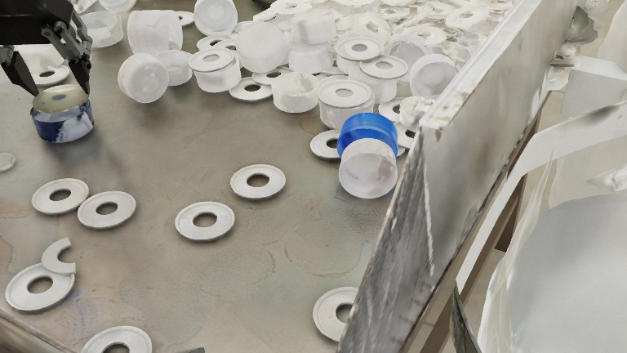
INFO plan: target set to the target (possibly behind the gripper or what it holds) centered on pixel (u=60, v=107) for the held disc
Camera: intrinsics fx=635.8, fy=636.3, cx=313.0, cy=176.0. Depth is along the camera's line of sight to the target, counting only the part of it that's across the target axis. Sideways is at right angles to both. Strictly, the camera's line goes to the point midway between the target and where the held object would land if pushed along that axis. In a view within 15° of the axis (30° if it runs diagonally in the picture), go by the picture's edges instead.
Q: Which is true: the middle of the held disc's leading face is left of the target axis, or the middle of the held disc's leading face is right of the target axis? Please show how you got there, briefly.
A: Bottom at (61, 99), target at (60, 107)
Gap along the axis ≈ 12.8 mm
Pushed straight on, it lands at (64, 110)
Its miss has a component of 3.2 px right
Scale that way ≈ 0.99 px/mm
Offset = 3.2 / 0.99 = 3.2 mm
Answer: Right
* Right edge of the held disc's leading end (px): (89, 93)
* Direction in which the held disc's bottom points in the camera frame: [0.03, 0.80, 0.59]
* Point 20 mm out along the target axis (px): (55, 91)
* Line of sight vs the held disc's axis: 63 deg
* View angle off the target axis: 62 deg
